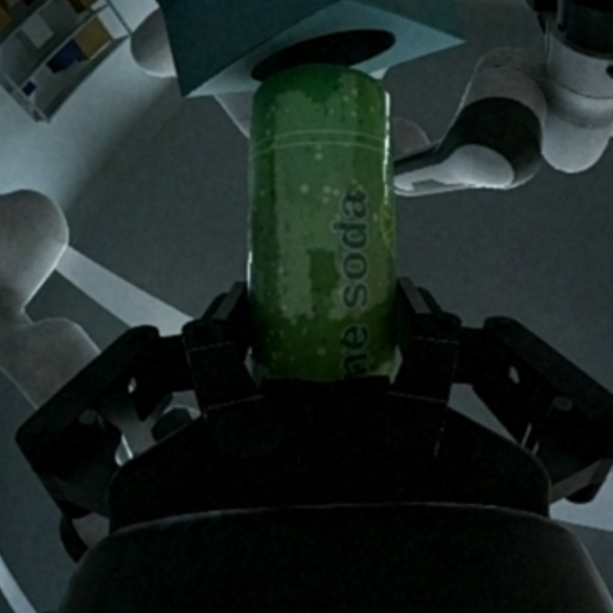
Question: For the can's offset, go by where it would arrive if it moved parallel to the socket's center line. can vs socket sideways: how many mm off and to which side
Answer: 5.2 mm, left

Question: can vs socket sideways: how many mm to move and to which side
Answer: 5.2 mm, right

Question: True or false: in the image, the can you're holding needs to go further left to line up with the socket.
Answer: False

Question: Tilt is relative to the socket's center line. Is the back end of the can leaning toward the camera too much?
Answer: Yes

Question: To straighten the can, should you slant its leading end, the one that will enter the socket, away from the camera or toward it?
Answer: toward

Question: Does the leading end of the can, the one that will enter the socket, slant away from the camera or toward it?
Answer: away

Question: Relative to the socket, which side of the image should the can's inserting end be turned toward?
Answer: Left

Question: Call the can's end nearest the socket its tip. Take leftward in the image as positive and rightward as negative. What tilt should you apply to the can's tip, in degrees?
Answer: 12.8°

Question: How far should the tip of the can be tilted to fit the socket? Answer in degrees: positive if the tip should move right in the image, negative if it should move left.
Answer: -12.8°
